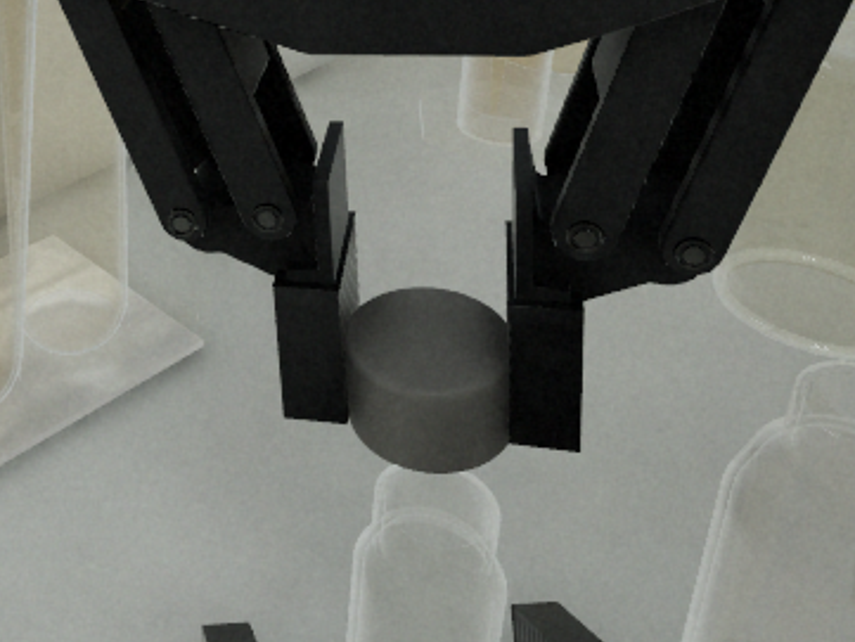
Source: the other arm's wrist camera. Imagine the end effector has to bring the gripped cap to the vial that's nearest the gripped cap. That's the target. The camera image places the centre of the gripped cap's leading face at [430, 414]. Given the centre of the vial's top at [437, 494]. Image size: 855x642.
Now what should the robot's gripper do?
Tilt the gripped cap's top 5° right and 3° away from the camera, pivoting on its lower end. Move the gripped cap 1.9 mm right and 3.5 mm away from the camera. Then push it straight on.
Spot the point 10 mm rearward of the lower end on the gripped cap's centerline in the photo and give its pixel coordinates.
[428, 350]
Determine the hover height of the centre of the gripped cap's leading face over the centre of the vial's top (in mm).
15.7 mm
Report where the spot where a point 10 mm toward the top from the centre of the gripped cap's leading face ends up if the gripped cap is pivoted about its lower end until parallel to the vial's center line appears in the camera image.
[436, 348]
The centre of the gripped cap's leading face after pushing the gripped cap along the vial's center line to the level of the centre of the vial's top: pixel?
[420, 511]
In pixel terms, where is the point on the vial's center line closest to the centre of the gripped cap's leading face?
[447, 399]
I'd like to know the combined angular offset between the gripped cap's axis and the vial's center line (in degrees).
6°
